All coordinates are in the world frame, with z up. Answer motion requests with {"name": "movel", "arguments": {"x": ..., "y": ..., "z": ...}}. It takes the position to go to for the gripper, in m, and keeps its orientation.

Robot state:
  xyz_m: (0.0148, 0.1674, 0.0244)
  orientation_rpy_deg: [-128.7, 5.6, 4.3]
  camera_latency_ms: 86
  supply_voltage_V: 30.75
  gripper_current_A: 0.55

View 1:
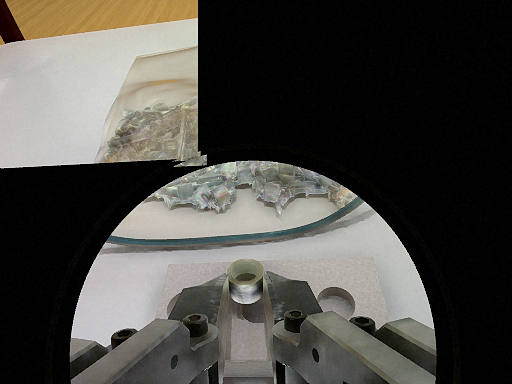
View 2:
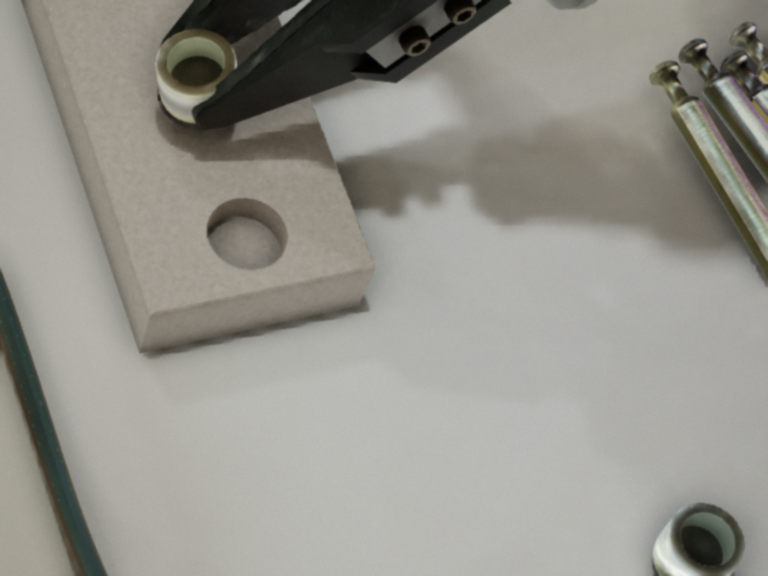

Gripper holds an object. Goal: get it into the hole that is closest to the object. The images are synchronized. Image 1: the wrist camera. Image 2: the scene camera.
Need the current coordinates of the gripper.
(0.0148, 0.1674, 0.0244)
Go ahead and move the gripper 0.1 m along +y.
{"name": "movel", "arguments": {"x": 0.0148, "y": 0.2674, "z": 0.0244}}
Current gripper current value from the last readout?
0.55 A
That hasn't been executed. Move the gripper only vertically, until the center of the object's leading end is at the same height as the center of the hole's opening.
{"name": "movel", "arguments": {"x": 0.0148, "y": 0.1674, "z": 0.0173}}
